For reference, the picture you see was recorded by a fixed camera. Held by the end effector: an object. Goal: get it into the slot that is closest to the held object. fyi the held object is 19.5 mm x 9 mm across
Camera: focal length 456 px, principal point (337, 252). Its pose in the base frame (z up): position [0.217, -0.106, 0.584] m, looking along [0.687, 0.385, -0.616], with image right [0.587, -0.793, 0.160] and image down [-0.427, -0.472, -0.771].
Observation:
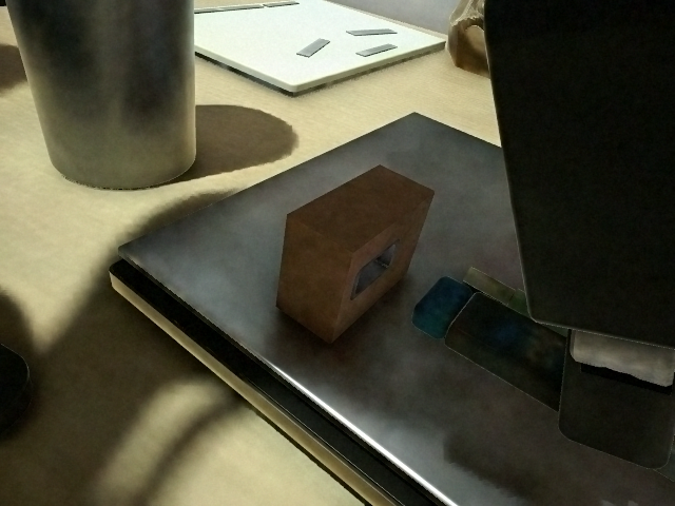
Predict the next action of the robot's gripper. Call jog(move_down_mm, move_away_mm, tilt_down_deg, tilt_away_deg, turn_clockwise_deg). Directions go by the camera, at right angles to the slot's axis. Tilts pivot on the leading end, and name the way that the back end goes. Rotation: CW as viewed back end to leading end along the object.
jog(0.1, -0.2, 1, 2, 4)
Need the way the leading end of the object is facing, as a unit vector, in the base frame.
[0.01, 1.00, -0.04]
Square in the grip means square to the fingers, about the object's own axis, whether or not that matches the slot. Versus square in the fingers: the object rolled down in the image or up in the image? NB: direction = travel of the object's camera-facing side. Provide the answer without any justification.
down
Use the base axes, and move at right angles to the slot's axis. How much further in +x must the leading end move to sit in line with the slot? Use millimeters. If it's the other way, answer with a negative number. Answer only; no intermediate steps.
-0.3
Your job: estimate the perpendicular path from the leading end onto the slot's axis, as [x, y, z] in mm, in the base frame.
[-0.3, 0.0, 0.1]
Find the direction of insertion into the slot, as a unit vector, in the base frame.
[0.00, 1.00, 0.00]
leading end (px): (425, 297)
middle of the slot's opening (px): (376, 268)
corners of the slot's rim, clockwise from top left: (361, 271), (396, 242), (388, 266), (354, 296)
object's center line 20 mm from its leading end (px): (488, 332)
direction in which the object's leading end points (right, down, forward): [-0.79, -0.45, 0.41]
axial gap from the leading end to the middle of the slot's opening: 17.8 mm
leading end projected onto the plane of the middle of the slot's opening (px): (376, 268)
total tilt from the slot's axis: 2°
